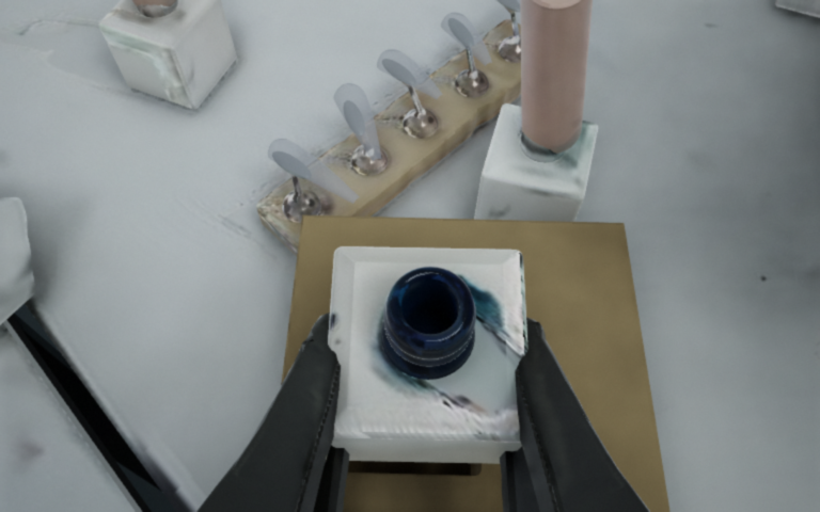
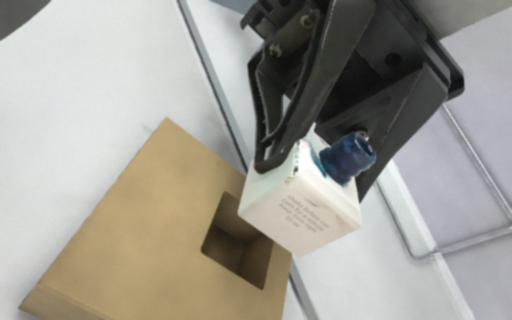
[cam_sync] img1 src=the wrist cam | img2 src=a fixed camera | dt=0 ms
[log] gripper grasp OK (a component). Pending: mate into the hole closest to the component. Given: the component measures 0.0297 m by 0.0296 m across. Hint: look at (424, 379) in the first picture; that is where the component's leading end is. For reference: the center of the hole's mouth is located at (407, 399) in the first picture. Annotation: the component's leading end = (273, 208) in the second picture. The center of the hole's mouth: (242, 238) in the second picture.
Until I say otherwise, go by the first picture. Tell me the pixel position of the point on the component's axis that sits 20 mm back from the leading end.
(426, 349)

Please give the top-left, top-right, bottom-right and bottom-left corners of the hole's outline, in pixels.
(340, 331), (477, 335), (481, 475), (328, 471)

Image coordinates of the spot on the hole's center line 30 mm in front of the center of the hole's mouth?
(407, 345)

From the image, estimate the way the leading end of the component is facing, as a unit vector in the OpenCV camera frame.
[0.00, 0.40, 0.91]

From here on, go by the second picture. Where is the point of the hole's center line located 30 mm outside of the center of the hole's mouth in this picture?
(293, 210)

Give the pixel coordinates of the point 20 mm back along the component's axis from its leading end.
(313, 181)

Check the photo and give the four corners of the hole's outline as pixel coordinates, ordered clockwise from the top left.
(224, 189), (276, 227), (263, 291), (199, 251)

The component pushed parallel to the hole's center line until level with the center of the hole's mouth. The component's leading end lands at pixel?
(238, 227)

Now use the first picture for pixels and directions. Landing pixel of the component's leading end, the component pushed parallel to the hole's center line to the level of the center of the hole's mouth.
(421, 414)

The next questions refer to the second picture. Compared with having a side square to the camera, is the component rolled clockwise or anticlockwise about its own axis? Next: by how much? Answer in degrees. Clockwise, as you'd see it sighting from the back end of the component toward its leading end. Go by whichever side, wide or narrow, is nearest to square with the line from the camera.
Anticlockwise, 32 degrees

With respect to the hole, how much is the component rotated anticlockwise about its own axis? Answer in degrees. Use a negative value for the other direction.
0

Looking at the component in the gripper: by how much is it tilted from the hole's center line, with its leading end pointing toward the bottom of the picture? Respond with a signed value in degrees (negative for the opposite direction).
3

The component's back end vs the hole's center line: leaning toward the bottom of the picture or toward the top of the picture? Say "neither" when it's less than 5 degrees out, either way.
neither

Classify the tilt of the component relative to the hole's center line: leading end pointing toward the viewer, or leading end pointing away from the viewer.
Toward
